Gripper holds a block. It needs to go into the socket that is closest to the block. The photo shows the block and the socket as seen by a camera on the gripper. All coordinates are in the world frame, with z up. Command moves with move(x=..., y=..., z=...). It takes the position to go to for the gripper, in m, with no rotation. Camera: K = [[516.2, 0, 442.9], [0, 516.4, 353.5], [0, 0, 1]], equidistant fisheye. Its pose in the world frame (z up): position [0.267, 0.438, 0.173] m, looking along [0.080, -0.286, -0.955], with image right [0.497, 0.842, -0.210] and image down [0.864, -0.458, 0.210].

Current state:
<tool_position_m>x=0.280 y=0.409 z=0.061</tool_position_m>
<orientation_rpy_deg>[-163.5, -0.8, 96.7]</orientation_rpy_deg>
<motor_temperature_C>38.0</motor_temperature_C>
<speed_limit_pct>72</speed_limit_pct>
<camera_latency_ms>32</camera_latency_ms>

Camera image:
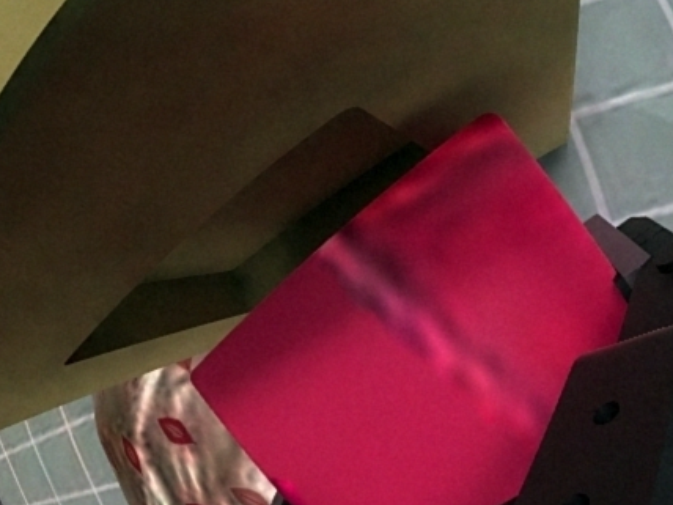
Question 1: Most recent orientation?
[-163.5, -0.8, 96.7]
